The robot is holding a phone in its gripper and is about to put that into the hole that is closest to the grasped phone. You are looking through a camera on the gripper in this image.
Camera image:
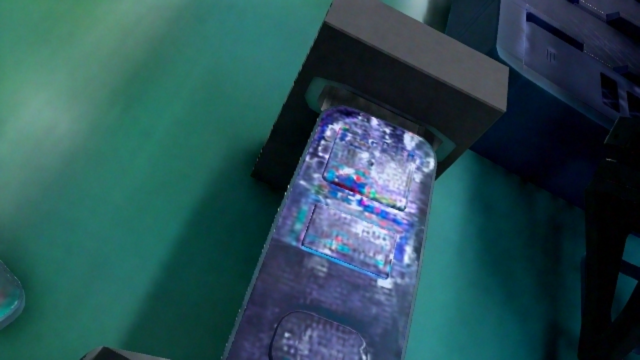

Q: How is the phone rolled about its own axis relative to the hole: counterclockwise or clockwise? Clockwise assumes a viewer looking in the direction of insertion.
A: Counterclockwise
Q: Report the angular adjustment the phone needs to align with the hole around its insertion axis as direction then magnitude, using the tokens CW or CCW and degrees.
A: CW 6
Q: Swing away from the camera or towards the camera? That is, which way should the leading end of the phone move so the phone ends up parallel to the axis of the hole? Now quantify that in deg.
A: 2 degrees towards
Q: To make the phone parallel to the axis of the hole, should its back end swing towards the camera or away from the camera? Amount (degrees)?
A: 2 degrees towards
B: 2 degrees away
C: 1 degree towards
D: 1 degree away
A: B
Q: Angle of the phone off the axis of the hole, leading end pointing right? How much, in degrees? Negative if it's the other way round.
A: 1
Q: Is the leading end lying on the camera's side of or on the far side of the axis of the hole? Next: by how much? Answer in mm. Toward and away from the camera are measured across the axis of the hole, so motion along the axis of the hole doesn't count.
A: 0 mm
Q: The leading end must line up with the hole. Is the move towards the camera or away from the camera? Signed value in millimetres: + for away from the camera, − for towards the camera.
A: 0
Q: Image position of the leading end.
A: (380, 127)
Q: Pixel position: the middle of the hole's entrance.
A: (379, 122)
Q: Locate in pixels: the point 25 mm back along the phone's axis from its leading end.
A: (366, 174)
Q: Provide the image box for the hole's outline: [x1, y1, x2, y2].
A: [316, 85, 441, 156]
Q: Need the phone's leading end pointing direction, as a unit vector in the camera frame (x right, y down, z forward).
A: [0.26, -0.73, 0.63]
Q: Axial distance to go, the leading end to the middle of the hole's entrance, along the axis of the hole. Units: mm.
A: 3 mm
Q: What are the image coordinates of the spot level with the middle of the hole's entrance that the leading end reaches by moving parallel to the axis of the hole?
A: (381, 122)
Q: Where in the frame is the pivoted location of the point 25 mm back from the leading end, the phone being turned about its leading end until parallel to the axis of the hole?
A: (367, 176)
